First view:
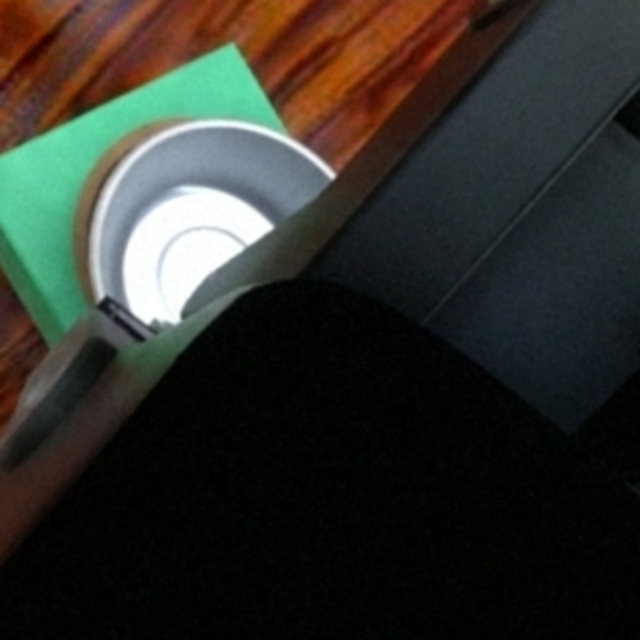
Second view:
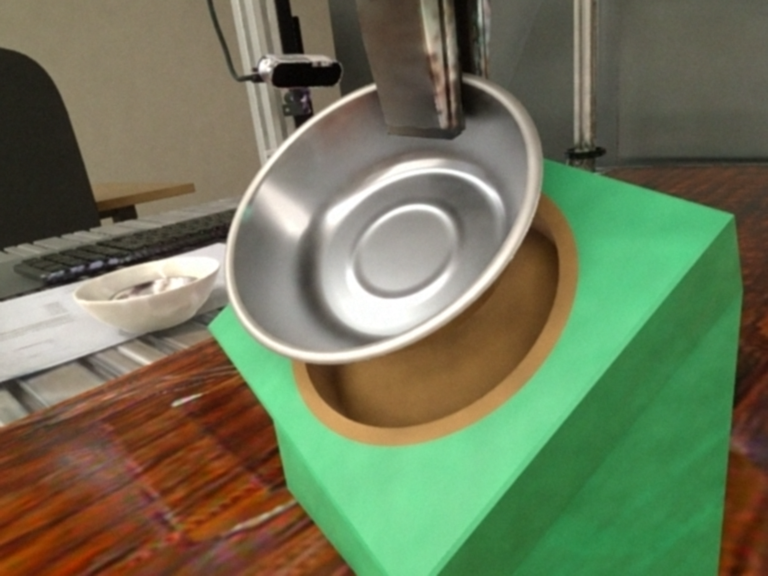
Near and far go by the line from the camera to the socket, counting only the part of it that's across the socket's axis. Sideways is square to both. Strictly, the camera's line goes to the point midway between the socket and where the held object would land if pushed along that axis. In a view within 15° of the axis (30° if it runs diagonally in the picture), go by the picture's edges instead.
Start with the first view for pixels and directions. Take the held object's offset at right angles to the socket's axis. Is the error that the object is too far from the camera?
No
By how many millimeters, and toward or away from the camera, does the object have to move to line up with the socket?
3.5 mm away from the camera.
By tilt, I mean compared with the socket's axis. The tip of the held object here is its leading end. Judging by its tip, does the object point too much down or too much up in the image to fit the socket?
down
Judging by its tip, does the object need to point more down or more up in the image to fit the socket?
up
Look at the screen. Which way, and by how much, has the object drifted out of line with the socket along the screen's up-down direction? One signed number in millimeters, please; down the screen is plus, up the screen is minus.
+10.2 mm
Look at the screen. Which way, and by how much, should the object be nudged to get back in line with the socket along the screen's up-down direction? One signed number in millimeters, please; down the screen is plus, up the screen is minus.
-10.2 mm
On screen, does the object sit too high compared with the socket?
No
